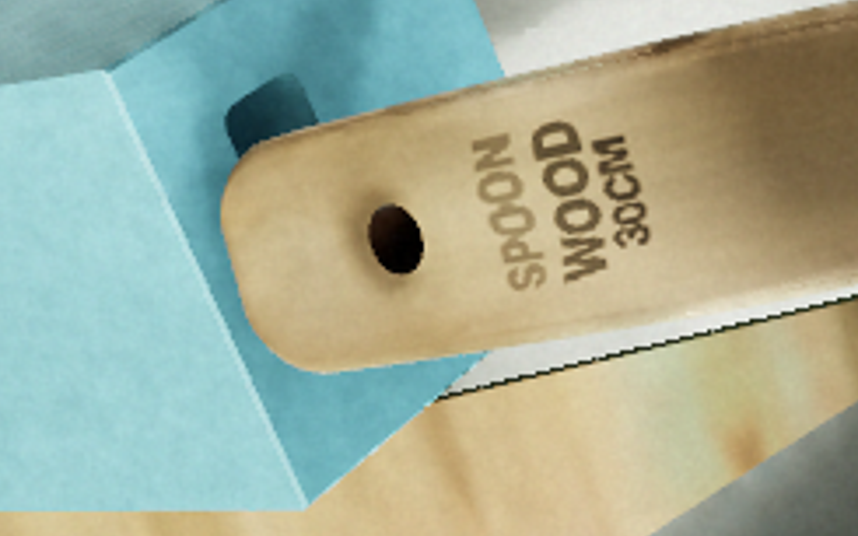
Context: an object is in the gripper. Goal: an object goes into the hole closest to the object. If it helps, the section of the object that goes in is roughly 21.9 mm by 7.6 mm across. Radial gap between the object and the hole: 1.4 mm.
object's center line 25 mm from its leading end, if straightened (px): [449, 246]
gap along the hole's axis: 2.1 mm
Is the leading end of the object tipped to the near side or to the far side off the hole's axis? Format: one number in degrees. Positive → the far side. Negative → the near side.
-2
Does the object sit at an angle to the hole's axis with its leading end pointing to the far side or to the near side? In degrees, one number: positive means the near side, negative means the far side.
2
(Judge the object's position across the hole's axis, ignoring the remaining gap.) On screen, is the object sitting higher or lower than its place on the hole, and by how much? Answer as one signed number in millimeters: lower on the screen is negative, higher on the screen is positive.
-4.6 mm
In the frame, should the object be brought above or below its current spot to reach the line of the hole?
Above
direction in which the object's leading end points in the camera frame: [-0.81, 0.19, 0.56]
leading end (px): [254, 263]
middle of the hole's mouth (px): [308, 206]
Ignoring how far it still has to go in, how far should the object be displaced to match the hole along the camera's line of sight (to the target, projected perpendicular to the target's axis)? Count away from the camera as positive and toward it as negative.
+8.8 mm
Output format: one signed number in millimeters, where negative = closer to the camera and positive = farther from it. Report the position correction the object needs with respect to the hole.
8.8
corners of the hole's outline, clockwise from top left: [217, 113], [293, 64], [394, 294], [323, 349]
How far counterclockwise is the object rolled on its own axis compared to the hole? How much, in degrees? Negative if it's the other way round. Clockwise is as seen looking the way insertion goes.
-14
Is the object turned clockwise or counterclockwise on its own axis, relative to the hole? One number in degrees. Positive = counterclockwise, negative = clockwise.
-14
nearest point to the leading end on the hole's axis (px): [323, 205]
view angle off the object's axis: 42 degrees
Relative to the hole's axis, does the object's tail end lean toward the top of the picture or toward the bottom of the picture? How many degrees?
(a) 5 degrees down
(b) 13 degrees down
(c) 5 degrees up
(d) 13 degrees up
c
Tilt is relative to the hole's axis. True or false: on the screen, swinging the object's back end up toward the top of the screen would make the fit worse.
True
